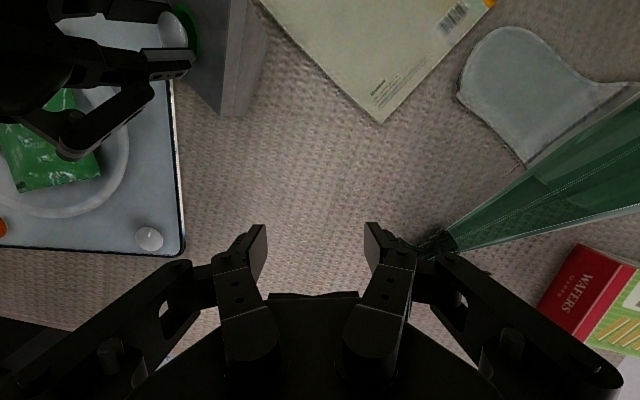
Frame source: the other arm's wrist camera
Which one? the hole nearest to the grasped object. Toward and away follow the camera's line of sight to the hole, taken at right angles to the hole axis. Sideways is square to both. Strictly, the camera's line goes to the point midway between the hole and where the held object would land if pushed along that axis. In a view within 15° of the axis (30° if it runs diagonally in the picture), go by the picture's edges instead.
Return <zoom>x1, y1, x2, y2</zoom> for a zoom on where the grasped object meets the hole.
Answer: <zoom>130, 0, 230, 100</zoom>
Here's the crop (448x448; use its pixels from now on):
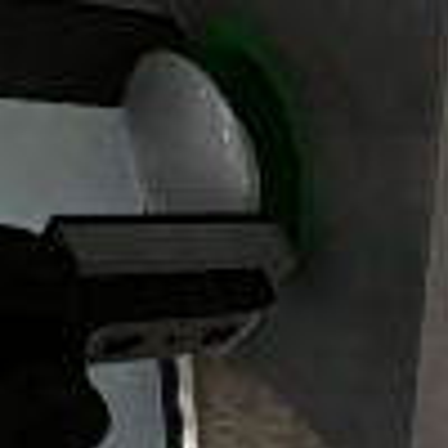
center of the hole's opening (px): (252, 157)
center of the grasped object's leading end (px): (221, 163)
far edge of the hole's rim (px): (209, 155)
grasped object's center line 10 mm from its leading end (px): (164, 160)
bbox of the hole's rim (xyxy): [203, 46, 302, 261]
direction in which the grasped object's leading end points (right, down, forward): [0.50, -0.44, 0.75]
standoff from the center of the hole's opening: 4.4 mm
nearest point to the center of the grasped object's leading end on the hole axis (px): (226, 156)
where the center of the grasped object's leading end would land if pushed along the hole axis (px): (247, 165)
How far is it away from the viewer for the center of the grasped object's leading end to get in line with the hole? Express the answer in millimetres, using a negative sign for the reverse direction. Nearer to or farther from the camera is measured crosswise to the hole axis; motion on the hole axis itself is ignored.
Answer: -2.3
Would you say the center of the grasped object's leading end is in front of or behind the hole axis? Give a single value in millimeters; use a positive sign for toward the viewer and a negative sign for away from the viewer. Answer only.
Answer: -2.3
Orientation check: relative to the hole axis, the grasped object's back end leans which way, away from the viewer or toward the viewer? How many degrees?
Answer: toward, 9°
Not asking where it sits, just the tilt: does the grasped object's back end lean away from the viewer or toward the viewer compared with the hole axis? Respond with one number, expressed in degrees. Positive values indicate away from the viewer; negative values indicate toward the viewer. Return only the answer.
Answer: -9
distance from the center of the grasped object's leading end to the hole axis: 2.5 mm
